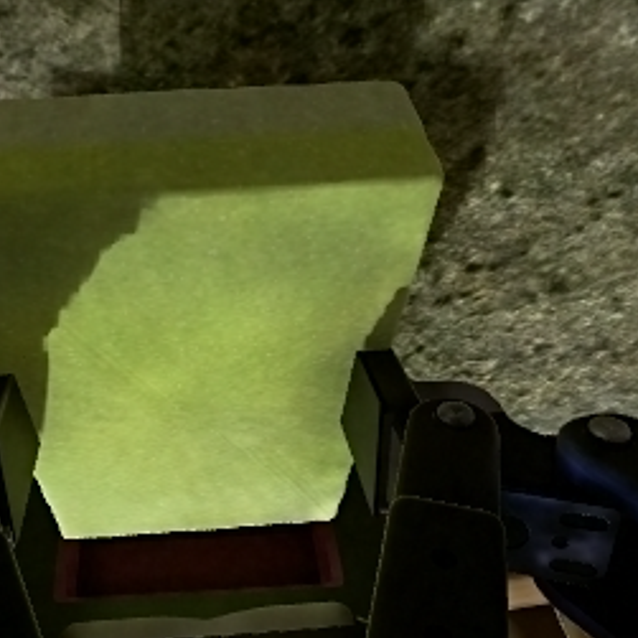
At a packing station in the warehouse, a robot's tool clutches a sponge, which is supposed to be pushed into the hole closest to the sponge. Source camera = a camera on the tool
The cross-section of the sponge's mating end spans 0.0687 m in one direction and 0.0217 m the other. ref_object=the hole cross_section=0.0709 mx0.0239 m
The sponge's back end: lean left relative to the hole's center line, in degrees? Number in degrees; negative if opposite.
1

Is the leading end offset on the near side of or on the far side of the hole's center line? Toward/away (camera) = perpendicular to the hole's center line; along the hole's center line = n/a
Far side

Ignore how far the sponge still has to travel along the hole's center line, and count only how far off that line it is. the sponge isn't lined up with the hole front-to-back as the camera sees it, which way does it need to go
forward, toward the camera

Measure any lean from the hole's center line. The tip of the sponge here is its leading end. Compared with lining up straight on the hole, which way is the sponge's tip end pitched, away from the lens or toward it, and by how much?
Away from the lens, 8°
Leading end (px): (197, 490)
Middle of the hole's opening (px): (197, 547)
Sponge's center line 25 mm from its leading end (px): (195, 446)
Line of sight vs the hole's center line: 27 degrees
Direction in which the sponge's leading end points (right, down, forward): [0.01, 0.66, 0.75]
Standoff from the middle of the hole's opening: 22.2 mm
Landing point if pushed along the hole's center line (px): (198, 534)
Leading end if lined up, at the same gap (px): (196, 504)
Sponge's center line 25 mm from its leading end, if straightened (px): (196, 432)
